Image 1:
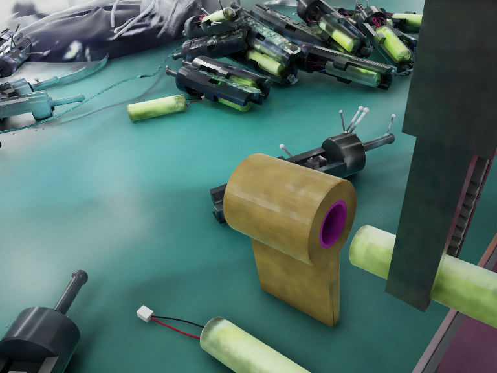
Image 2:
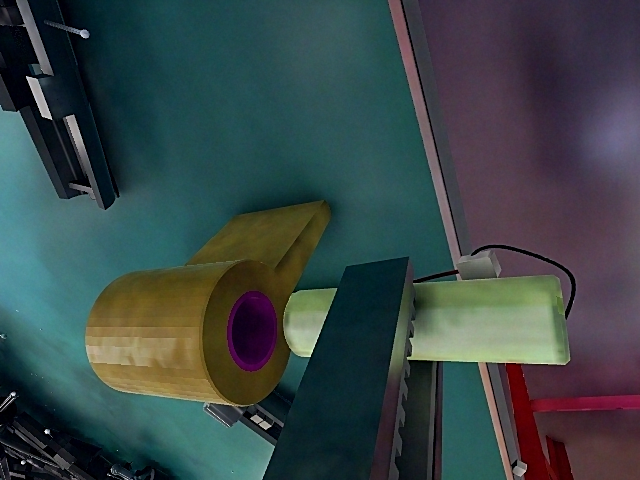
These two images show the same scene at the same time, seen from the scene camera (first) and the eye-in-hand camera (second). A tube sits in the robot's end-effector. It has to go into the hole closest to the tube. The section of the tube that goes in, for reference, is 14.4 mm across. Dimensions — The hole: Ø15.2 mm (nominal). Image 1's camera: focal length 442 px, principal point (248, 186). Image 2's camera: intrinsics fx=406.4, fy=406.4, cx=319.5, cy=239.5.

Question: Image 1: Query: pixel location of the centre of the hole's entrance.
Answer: (333, 224)

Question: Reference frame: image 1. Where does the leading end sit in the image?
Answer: (357, 243)

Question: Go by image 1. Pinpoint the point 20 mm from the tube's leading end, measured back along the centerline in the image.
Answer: (414, 266)

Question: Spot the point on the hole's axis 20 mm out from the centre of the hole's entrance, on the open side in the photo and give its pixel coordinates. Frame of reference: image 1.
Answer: (386, 245)

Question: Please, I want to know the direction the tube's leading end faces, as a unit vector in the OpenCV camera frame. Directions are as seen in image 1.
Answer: [-0.75, -0.29, 0.59]

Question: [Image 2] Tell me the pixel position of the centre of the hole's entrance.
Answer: (254, 330)

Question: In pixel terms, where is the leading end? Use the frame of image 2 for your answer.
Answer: (298, 322)

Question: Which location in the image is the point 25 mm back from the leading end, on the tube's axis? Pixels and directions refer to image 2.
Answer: (406, 321)

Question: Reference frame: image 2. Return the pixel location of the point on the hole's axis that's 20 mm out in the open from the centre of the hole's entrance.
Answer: (330, 330)

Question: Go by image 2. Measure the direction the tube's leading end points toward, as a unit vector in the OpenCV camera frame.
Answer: [-0.87, 0.11, 0.48]

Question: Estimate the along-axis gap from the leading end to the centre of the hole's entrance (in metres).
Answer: 0.010

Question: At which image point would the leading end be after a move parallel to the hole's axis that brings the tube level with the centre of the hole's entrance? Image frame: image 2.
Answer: (262, 323)

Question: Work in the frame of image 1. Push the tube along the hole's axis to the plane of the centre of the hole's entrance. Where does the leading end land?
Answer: (332, 233)

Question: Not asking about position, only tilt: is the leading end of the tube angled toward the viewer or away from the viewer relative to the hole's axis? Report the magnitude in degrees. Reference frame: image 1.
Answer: 1° toward

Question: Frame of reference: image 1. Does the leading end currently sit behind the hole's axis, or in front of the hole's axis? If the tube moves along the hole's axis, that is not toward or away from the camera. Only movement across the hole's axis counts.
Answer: Behind

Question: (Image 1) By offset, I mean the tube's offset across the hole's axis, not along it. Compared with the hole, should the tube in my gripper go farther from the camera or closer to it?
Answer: It should go closer to the camera.
